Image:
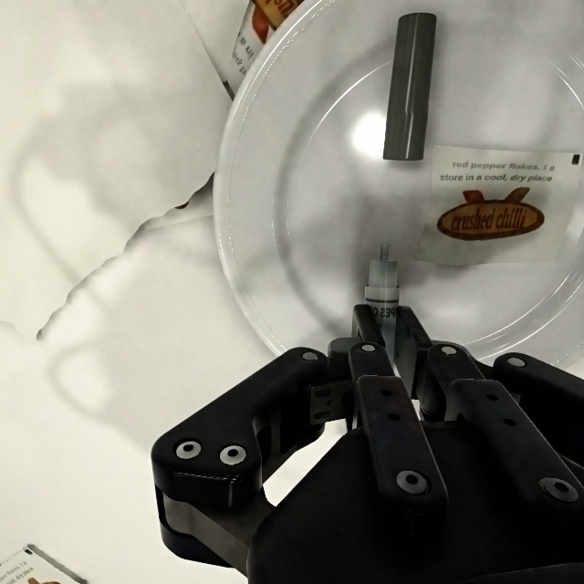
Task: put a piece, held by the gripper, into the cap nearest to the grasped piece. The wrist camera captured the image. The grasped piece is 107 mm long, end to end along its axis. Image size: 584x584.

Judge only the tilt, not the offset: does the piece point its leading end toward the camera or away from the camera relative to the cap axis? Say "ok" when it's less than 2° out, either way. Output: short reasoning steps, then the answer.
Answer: Leading end at [384, 241]
30 mm back along its center line: [381, 312]
If it were straight, that would be at [378, 308]
The difference has a component of 5.8 px toward the camera
At about 0.88 px/mm, that's 5.8 / 0.88 = 6.6 mm
Its back end leans asin(6.6 / 30) = 13° that way, so its leading end points away from the camera
Answer: away
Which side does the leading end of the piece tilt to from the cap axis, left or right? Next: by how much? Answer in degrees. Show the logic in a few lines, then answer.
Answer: Leading end at [384, 241]
30 mm back along its center line: [381, 312]
If it were straight, that would be at [378, 308]
The difference has a component of 3.0 px right
At about 2.38 px/mm, that's 3.0 / 2.38 = 1.3 mm
Its back end leans asin(1.3 / 30) = 2° that way, so its leading end points left
Answer: left, 2°
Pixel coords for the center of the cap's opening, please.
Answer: [402, 159]
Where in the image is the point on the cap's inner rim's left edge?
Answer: [386, 159]
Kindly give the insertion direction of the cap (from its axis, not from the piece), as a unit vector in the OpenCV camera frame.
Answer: [0.01, -0.94, -0.35]
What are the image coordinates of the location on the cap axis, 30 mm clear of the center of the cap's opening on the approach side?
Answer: [394, 237]
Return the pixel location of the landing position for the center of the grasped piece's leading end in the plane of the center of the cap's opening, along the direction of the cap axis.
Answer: [392, 159]
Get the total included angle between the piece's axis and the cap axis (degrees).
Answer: 13°
